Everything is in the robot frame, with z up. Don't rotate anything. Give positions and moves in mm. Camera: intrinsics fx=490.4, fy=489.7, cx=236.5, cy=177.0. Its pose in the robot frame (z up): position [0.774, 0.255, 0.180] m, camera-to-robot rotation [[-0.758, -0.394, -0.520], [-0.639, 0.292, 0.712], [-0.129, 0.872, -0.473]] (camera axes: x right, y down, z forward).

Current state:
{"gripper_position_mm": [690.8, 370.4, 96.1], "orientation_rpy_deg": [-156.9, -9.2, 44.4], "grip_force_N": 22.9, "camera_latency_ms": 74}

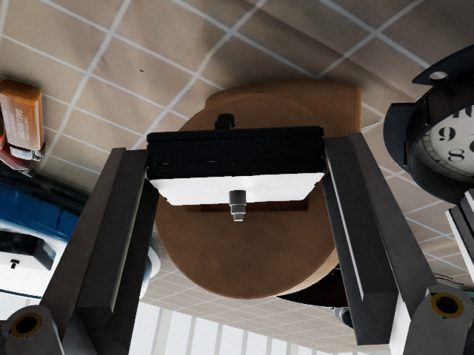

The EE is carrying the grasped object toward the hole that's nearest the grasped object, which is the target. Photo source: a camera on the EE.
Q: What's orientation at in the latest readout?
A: [-156.9, -9.2, 44.4]

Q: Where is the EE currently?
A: [690.8, 370.4, 96.1]

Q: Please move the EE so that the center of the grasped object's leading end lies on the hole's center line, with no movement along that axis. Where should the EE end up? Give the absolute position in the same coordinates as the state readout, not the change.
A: [692.2, 372.8, 96.1]
